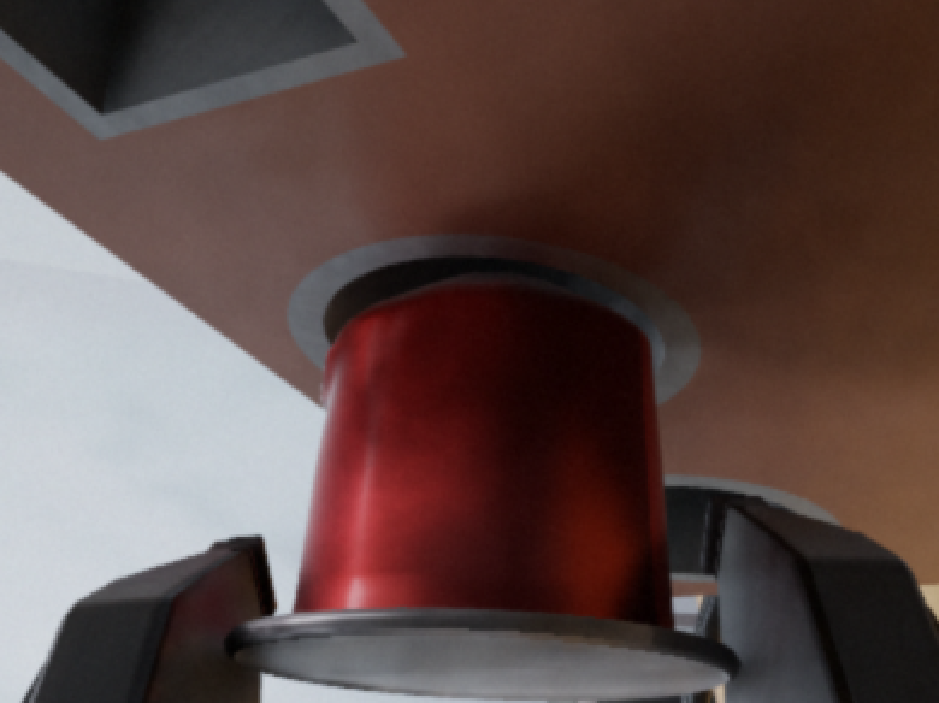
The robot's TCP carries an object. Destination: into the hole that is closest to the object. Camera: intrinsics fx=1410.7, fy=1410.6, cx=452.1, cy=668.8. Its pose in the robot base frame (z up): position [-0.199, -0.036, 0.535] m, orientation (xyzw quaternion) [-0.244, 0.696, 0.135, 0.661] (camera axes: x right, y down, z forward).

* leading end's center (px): (496, 301)
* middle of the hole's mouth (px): (492, 345)
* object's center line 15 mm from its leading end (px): (487, 496)
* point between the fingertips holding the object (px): (487, 551)
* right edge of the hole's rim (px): (662, 365)
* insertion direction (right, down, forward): [0.11, -0.97, 0.23]
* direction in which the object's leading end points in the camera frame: [0.05, -0.99, 0.13]
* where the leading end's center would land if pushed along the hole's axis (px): (499, 279)
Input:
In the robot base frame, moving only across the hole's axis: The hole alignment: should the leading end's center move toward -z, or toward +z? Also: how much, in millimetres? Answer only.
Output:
-z, 1.1 mm
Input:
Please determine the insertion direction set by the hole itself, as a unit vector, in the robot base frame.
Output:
[0.70, -0.71, 0.00]
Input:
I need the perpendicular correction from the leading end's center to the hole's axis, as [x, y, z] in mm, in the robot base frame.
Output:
[7.8, 7.6, -1.1]
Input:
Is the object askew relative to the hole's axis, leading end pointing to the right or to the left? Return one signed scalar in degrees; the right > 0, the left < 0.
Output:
-3.7
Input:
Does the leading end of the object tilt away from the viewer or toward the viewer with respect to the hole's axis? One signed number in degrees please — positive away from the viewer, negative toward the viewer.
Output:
-6.1
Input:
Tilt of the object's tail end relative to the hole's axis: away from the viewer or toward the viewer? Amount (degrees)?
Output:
away, 6.1°
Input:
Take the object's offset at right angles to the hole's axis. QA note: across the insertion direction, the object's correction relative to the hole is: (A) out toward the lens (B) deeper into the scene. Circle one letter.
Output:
B
